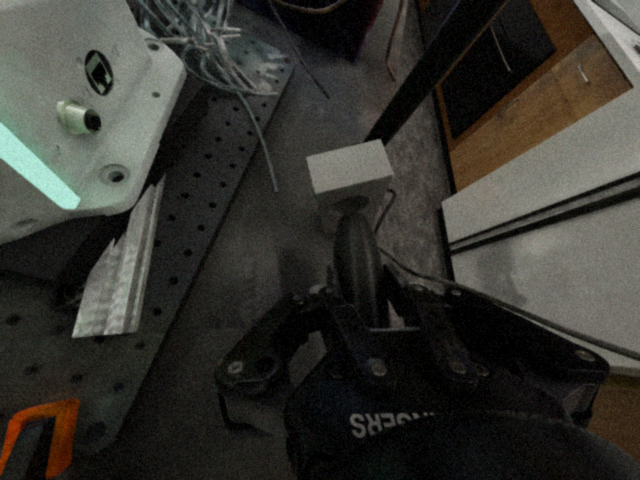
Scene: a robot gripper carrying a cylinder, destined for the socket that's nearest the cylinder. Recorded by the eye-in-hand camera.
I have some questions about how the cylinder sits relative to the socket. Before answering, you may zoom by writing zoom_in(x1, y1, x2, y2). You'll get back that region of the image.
zoom_in(250, 140, 460, 350)
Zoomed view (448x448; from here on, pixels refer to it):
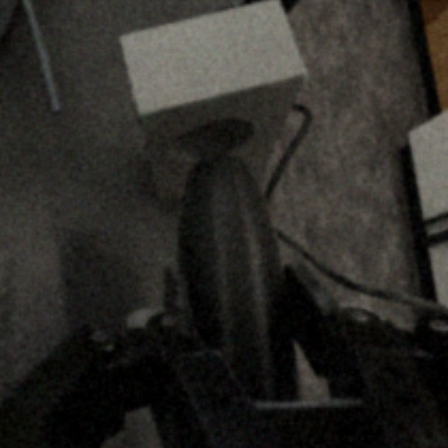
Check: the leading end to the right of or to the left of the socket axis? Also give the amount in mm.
0.0 mm
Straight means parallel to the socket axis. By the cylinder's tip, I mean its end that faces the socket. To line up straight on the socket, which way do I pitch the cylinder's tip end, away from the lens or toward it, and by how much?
Toward the lens, 6°
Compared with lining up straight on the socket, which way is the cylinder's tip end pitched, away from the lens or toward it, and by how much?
Away from the lens, 6°
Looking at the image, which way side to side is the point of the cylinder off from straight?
Right
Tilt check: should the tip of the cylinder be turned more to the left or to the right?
left
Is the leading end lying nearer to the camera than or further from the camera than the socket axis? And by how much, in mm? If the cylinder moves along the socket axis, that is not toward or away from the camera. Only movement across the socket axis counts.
Can't tell exactly from this view: somewhere between 5.0 mm nearer and 5.0 mm further. A closer look or another angle would help.
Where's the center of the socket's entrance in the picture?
(211, 142)
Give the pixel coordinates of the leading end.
(218, 167)
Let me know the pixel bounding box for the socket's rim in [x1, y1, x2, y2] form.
[167, 118, 255, 162]
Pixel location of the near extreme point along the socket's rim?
(206, 123)
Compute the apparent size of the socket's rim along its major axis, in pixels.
91 px
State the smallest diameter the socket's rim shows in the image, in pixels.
35 px
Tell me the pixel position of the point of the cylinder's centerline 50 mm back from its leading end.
(231, 289)
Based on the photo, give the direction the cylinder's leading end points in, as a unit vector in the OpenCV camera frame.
[-0.04, -0.93, 0.36]
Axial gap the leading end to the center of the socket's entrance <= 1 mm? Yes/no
No
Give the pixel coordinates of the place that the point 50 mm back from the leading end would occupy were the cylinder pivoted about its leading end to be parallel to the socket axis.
(253, 287)
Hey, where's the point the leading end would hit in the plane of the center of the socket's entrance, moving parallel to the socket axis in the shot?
(211, 142)
